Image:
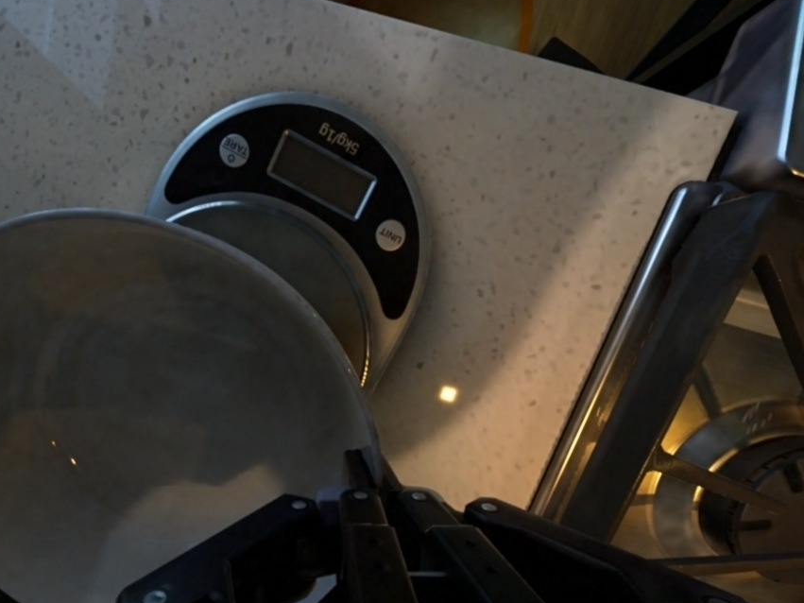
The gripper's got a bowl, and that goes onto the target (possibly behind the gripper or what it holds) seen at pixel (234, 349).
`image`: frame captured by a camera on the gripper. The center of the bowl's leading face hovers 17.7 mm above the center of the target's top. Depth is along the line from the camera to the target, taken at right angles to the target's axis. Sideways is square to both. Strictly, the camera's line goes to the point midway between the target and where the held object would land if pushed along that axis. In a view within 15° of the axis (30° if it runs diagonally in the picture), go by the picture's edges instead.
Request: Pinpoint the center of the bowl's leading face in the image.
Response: [191, 412]
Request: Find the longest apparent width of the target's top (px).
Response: 278 px
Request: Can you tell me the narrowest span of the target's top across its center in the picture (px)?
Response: 266 px
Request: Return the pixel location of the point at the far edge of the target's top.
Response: [126, 414]
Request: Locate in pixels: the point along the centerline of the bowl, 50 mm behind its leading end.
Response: [151, 461]
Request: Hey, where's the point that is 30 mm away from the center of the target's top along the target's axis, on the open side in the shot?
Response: [222, 354]
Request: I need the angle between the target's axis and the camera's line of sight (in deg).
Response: 12°
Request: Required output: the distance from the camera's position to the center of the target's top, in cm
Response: 22.7 cm
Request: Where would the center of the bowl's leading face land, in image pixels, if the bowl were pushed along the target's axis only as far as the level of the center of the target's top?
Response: [200, 405]
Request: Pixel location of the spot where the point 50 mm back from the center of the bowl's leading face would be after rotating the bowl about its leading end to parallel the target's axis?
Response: [153, 440]
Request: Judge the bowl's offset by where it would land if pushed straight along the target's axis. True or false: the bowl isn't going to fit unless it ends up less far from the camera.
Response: True
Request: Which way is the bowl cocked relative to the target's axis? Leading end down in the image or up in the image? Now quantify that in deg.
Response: up, 8°
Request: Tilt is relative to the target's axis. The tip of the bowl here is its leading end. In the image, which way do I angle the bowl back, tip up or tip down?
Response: Tip down
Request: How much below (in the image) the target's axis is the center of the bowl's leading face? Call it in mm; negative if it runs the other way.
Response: 16.3
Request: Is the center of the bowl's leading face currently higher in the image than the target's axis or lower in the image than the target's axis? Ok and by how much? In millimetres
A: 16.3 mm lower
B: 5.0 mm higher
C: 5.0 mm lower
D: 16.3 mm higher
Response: A
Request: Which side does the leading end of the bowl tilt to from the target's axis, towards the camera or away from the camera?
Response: towards
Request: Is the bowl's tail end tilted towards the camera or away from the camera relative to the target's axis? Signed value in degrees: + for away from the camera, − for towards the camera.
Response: 7
